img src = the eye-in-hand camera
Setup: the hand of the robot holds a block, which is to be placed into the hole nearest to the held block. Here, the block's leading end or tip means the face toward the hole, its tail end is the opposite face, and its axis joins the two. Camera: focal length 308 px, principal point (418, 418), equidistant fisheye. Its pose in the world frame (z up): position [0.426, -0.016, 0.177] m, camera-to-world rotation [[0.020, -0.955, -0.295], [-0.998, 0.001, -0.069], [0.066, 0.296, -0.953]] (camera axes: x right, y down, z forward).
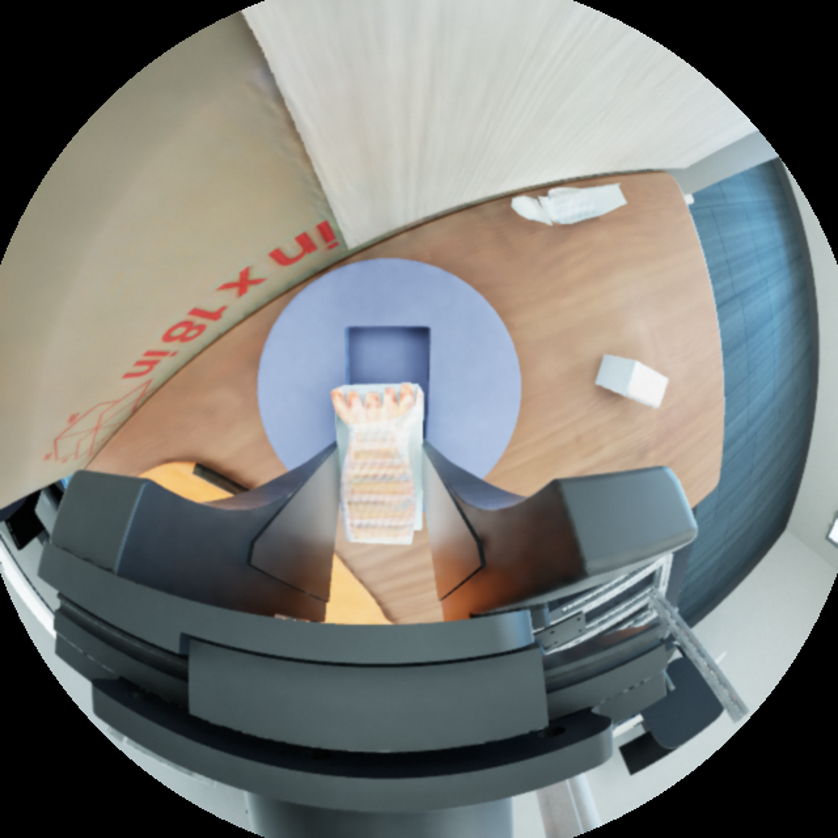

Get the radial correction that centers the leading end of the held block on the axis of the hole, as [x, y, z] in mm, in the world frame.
[25.4, -2.9, 0.0]
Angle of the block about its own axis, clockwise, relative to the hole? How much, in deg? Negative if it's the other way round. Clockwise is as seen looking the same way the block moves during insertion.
-1
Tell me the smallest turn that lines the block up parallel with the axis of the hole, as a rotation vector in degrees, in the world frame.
[-1, -3, 0]
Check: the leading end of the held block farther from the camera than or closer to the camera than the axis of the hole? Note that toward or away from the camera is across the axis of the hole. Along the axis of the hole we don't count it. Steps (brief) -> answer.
Leading end at (382, 451), hole at (387, 400)
Gap along the axis ≈ 3.0 mm
Pushed straight in, it lands at (382, 448)
Its miss has a component of 48.9 px farther from the camera
Scale that way ≈ 1.92 px/mm
Offset = 48.9 / 1.92 = 25.5 mm
Answer: Farther
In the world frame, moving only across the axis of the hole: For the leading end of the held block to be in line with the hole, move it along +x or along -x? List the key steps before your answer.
Move right ≈ -0.5 mm, along [-0.13, -0.99, 0.00]
Move farther from the camera ≈ -25.5 mm, along [-0.99, 0.13, 0.00]
x: -0.5 × -0.13 + -25.5 × -0.99 = 25.3 mm
Answer: +x
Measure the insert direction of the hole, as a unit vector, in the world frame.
[0.00, 0.00, -1.00]
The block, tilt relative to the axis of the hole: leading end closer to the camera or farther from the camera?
Farther
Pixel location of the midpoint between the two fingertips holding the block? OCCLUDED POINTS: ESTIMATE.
(378, 445)
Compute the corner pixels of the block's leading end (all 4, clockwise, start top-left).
(342, 384), (419, 383), (418, 507), (351, 509)
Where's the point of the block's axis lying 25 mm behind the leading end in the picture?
(380, 471)
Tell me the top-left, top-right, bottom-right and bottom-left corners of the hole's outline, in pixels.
(344, 326), (430, 326), (426, 466), (350, 466)
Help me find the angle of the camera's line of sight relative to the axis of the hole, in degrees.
14°
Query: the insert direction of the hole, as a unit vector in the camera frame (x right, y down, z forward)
[-0.07, -0.30, 0.95]
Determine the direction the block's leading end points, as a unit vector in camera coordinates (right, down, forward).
[-0.08, -0.25, 0.96]
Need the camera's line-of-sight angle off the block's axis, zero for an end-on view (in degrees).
21°
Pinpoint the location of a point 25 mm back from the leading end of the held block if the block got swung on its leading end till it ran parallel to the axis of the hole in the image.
(379, 474)
